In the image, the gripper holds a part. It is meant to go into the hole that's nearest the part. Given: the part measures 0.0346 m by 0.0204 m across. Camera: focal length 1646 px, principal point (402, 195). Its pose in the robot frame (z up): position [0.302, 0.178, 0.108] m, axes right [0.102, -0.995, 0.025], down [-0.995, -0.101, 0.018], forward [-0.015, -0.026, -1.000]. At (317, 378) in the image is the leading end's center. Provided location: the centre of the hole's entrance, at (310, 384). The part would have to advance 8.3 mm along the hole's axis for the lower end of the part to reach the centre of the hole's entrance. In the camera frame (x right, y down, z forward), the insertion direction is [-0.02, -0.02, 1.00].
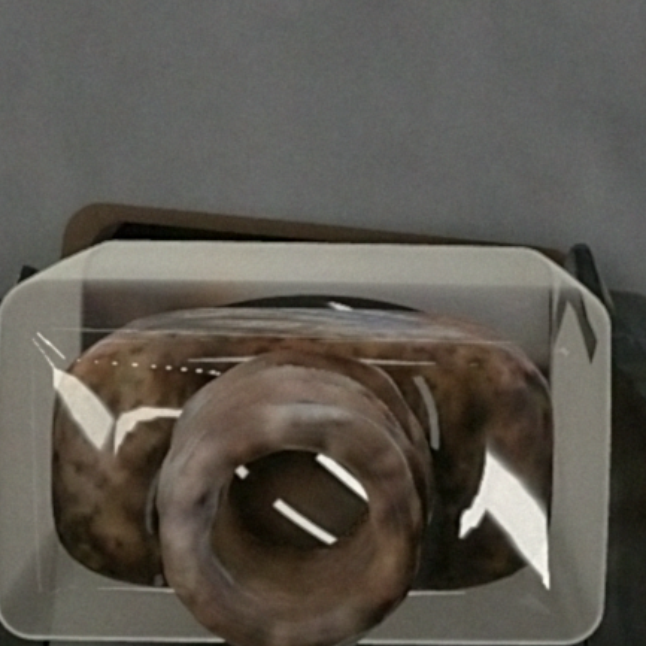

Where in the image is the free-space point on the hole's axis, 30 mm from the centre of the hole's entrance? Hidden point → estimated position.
(295, 450)
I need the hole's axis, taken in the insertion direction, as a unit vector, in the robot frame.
[0.00, 0.00, -1.00]
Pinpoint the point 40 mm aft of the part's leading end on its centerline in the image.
(295, 506)
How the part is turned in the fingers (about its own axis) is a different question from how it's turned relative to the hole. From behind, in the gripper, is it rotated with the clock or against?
with
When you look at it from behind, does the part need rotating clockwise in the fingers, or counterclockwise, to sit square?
counterclockwise
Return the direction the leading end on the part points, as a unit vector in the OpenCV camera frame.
[-0.02, -0.05, 1.00]
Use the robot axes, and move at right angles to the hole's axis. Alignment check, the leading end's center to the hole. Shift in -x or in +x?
-x
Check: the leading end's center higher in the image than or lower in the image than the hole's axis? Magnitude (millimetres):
higher, 2 mm
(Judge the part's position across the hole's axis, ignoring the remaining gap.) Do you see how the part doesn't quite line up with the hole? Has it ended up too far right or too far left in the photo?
It's ended up too far right.
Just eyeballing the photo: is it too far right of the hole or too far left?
It's too far right.
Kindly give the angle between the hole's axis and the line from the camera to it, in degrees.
8 degrees
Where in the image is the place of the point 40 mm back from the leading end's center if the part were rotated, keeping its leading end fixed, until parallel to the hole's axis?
(295, 482)
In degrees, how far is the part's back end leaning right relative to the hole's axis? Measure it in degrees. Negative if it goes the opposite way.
0
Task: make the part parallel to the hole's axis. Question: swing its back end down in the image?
no
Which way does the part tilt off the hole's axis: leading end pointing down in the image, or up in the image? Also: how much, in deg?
up, 2 degrees
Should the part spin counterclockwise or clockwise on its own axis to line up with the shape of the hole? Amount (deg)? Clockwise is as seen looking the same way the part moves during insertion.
clockwise, 5 degrees
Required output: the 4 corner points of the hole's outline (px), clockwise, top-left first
(90, 217), (558, 264), (528, 550), (61, 505)
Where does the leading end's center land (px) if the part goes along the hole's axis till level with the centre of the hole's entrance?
(320, 364)
